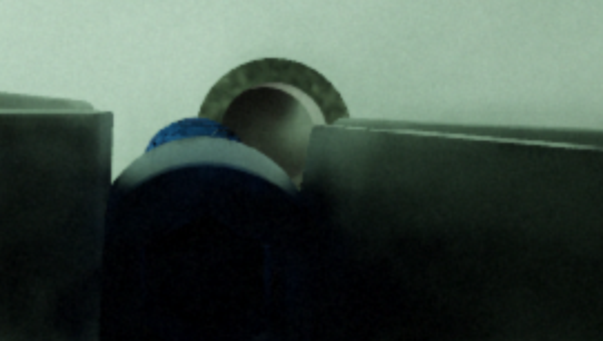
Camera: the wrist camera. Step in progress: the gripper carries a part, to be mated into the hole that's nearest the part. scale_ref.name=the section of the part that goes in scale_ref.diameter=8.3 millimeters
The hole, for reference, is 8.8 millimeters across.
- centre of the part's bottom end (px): (195, 170)
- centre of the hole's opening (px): (273, 136)
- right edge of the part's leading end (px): (251, 171)
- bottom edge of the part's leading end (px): (195, 225)
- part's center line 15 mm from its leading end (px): (198, 220)
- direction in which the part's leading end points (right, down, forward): [0.05, -0.08, 1.00]
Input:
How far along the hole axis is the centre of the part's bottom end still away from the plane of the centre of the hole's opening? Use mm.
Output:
Hard to tell when looking along the axis: about 3 to 14 mm. A look from the side would help.
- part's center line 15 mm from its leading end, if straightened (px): (198, 177)
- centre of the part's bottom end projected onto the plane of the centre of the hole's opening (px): (194, 167)
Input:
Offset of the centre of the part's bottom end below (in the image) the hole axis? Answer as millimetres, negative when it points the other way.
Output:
3
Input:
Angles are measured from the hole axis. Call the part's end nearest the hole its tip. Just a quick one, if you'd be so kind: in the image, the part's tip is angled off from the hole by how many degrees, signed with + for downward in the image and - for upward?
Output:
-10°
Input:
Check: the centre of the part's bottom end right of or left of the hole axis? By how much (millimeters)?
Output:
6 mm left
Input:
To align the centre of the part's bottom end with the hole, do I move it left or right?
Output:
right
